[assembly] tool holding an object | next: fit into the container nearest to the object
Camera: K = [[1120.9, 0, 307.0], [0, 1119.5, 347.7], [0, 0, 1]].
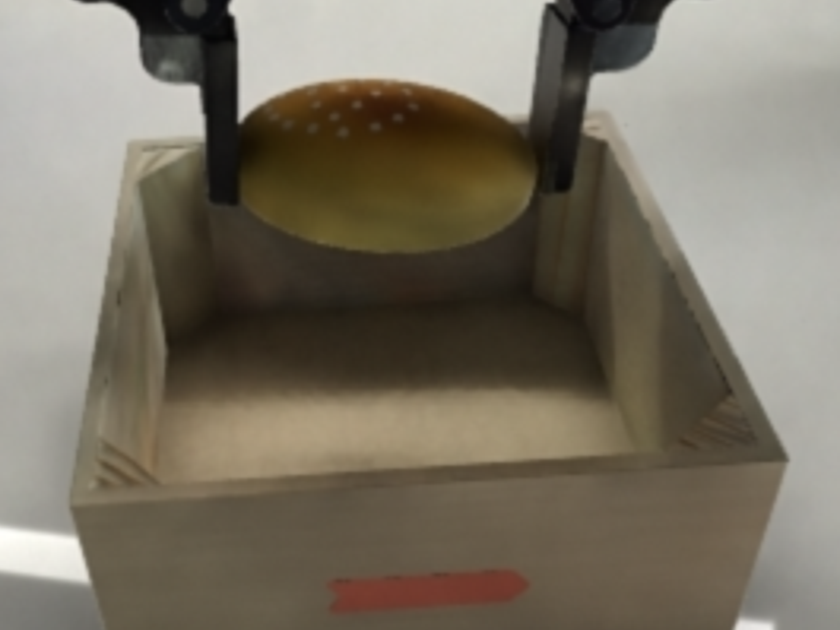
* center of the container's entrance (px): [391, 269]
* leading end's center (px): [380, 181]
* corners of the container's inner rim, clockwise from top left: [140, 147], [597, 117], [757, 446], [90, 490]
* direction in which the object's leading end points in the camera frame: [-0.03, 0.82, 0.58]
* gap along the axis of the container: 14.0 mm
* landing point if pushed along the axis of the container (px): [381, 231]

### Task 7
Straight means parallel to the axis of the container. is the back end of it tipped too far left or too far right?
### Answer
right

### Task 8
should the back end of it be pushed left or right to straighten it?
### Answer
left

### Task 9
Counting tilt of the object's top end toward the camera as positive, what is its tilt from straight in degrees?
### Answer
-6°

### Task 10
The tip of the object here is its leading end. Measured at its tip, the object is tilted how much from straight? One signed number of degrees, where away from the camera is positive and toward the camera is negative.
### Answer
-6°

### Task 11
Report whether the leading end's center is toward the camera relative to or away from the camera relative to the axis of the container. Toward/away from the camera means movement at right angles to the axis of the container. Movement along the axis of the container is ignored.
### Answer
away

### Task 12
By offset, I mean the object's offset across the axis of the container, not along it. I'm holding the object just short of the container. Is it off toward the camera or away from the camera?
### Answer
It's off away from the camera.
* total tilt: 7°
